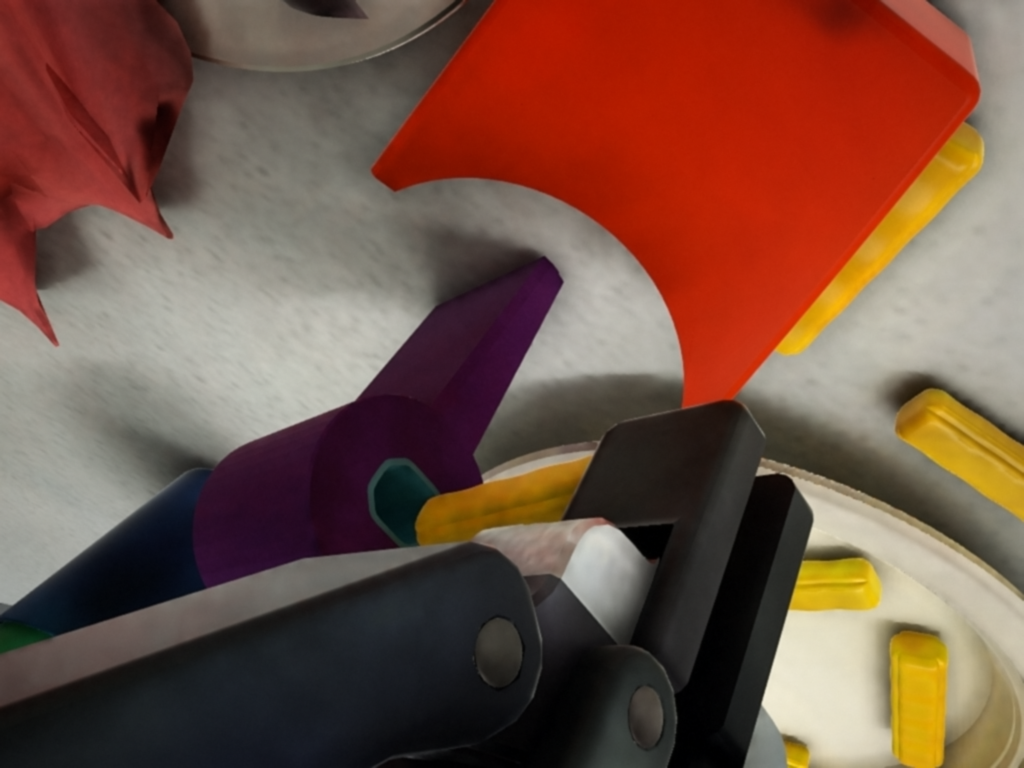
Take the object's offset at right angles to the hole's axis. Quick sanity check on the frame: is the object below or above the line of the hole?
Below

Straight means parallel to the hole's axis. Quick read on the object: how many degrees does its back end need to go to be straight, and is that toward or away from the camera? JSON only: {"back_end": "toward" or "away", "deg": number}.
{"back_end": "toward", "deg": 5}
